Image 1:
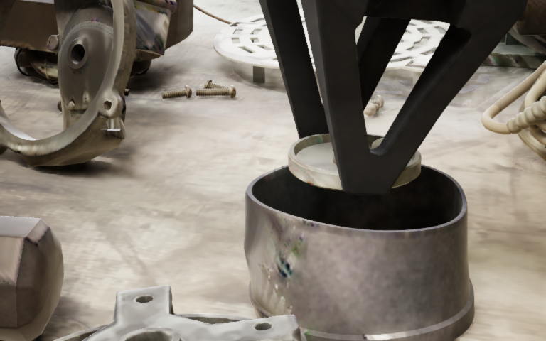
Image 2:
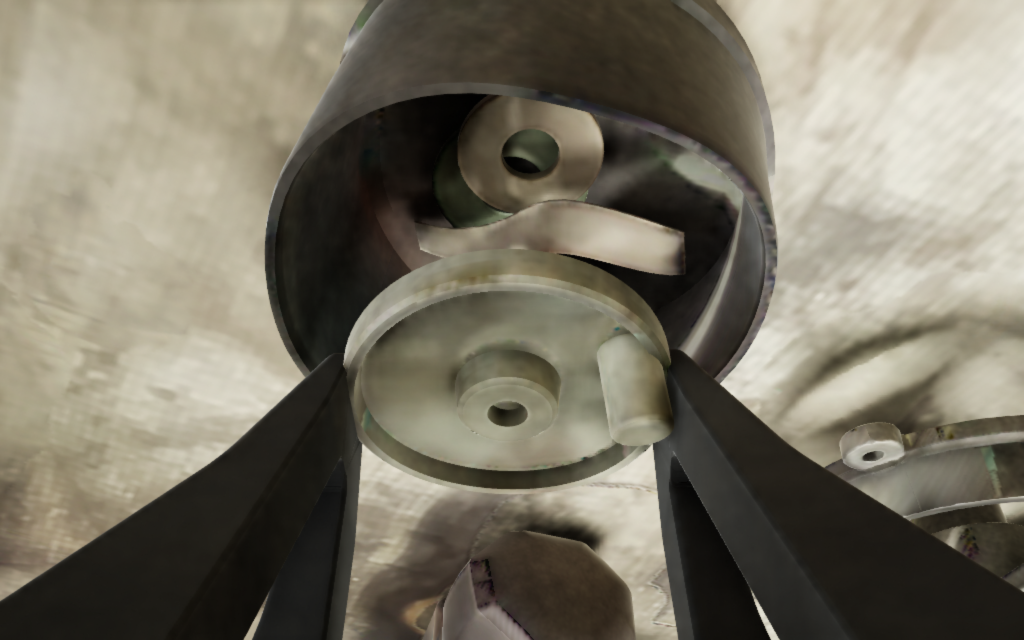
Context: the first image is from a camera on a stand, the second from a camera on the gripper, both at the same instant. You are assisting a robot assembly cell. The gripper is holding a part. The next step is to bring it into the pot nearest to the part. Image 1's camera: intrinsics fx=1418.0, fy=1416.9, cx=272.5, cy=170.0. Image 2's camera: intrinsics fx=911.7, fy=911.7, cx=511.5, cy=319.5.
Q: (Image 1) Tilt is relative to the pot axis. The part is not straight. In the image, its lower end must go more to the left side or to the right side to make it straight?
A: left
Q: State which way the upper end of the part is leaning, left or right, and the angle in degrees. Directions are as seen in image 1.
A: Left, 2 degrees
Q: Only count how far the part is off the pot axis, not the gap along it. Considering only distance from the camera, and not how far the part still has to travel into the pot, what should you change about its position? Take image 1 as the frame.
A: Move it farther from the camera
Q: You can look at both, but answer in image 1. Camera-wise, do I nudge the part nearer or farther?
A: farther
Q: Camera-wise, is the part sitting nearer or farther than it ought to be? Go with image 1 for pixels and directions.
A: nearer
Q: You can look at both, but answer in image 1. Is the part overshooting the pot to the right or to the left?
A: left
